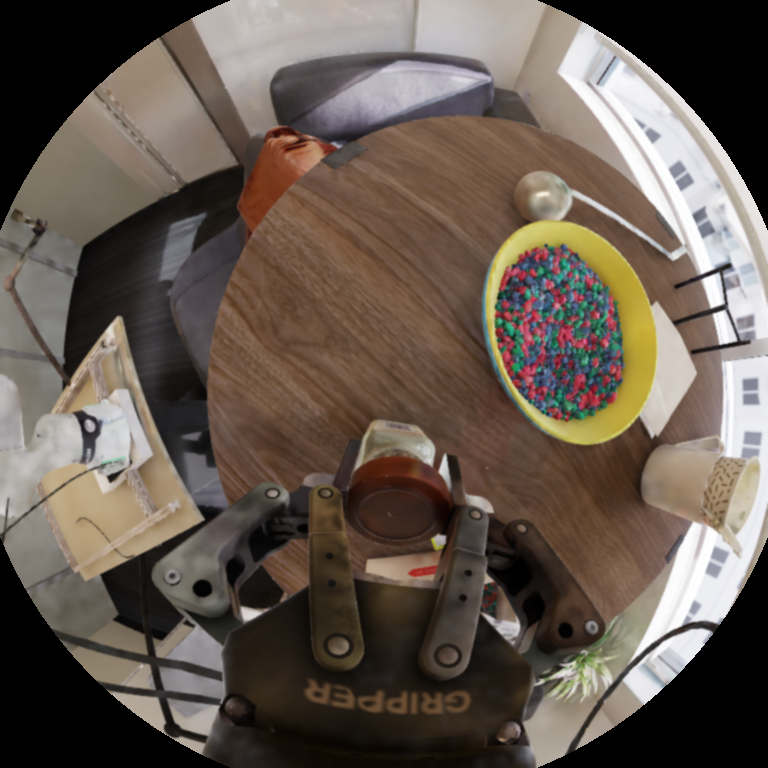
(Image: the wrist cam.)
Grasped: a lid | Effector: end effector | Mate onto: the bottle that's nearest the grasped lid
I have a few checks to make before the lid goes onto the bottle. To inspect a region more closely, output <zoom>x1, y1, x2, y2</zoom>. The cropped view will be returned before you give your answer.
<zoom>320, 410, 490, 580</zoom>
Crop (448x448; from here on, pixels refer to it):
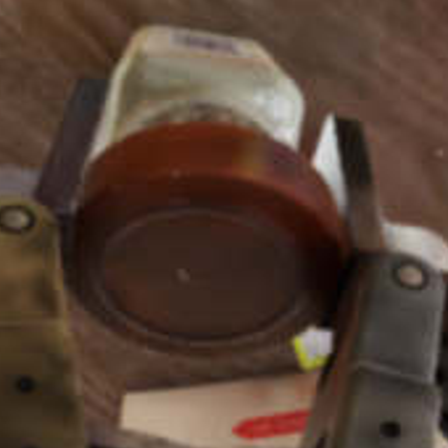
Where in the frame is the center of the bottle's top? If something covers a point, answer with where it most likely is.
(199, 190)
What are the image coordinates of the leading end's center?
(204, 227)
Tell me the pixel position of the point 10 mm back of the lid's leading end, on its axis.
(201, 270)
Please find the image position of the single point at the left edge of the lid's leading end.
(72, 227)
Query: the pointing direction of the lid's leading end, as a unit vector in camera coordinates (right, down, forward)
[0.08, -0.37, 0.93]
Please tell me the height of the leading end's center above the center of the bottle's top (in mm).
19.2
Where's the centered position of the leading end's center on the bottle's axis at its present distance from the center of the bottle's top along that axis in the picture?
(203, 224)
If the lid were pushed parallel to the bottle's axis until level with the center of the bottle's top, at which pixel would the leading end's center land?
(200, 193)
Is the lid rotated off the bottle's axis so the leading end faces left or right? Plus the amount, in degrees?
7° right
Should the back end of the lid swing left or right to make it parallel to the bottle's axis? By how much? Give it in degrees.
7° right
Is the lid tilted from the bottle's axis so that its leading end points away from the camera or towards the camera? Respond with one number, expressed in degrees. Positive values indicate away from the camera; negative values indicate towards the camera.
-23
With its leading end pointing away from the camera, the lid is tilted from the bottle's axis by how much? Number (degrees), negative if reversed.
-23
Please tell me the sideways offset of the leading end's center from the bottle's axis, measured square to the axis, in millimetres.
0.6
